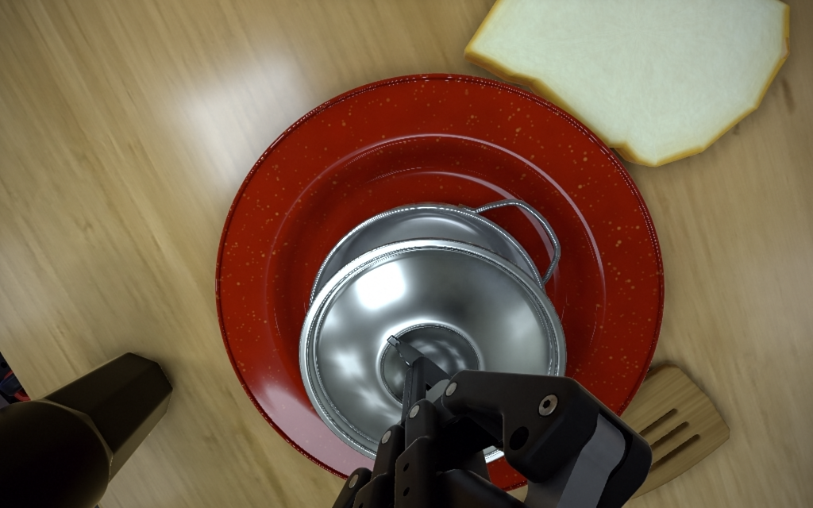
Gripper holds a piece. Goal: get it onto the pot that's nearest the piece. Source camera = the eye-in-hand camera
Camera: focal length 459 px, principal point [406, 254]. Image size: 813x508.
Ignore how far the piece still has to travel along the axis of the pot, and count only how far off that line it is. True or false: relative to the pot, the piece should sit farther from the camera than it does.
False

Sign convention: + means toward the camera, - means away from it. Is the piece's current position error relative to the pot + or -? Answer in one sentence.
The error is -.

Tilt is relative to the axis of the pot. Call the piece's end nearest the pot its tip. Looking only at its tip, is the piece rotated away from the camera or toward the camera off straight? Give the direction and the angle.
Toward the camera, 5°

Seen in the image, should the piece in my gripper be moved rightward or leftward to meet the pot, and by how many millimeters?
Leftward, 2.1 mm

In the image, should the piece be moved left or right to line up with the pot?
Left
